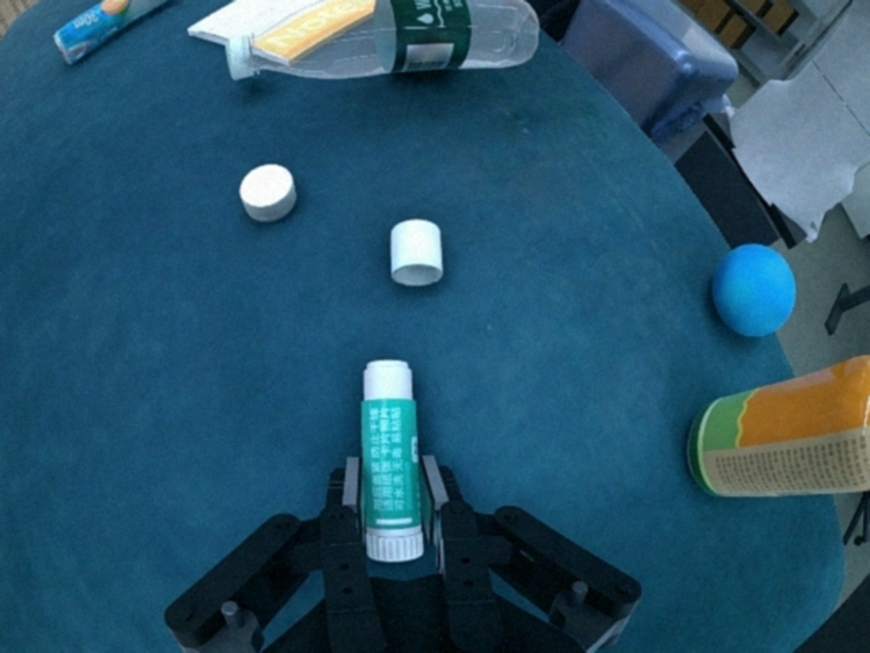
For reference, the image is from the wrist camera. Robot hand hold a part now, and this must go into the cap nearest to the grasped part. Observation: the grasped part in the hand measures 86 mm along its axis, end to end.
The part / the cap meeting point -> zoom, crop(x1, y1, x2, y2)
crop(170, 210, 580, 620)
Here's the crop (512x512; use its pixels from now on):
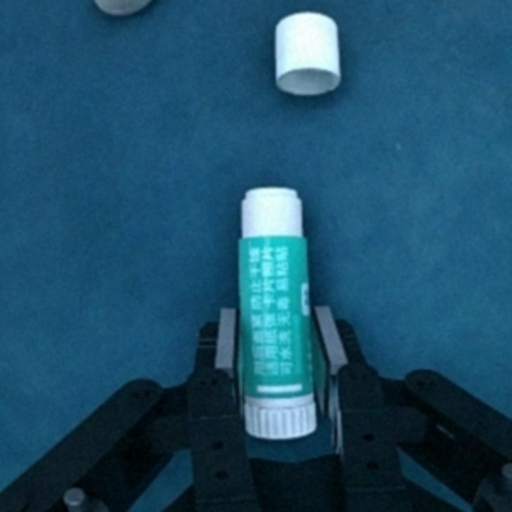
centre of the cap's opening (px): [308, 82]
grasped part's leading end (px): [271, 193]
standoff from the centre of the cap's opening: 44 mm
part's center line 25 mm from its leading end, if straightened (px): [273, 262]
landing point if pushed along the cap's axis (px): [270, 83]
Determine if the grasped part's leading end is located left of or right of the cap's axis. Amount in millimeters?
15 mm left
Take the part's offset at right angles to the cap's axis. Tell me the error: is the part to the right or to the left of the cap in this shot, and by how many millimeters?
To the left, 15 millimeters
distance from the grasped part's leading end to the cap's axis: 15 mm
